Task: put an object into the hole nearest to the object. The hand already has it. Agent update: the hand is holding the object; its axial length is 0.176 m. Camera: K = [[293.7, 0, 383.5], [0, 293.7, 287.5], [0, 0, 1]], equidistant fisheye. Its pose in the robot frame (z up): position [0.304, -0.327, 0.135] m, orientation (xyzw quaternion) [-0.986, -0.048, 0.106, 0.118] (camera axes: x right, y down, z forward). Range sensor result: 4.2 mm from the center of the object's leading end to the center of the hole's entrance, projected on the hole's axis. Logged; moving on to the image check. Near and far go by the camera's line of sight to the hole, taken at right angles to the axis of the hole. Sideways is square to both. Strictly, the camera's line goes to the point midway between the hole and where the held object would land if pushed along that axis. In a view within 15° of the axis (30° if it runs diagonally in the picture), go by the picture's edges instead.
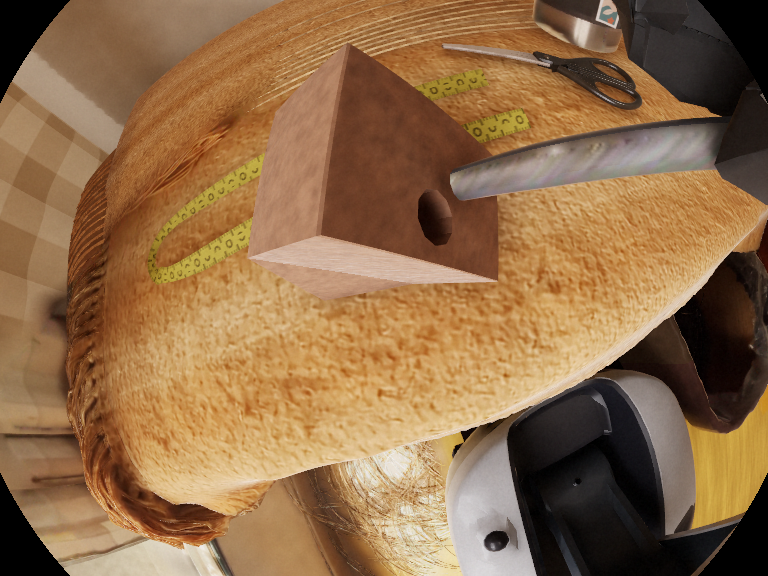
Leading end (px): [459, 184]
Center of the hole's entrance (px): [436, 217]
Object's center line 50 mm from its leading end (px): [633, 150]
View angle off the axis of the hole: 56°
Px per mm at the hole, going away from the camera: 2.0
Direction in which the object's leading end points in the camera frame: [-0.69, 0.02, 0.72]
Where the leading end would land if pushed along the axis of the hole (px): [447, 187]
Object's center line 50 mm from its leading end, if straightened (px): [633, 152]
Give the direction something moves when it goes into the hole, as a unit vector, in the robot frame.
[-0.83, 0.07, -0.55]
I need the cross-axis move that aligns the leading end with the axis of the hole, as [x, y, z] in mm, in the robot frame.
[-2.6, -11.7, 2.5]
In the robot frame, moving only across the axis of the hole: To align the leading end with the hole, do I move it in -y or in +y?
-y
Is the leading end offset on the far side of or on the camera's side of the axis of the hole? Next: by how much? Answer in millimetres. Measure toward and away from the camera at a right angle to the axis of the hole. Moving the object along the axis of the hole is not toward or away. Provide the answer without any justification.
Far side, 10 mm
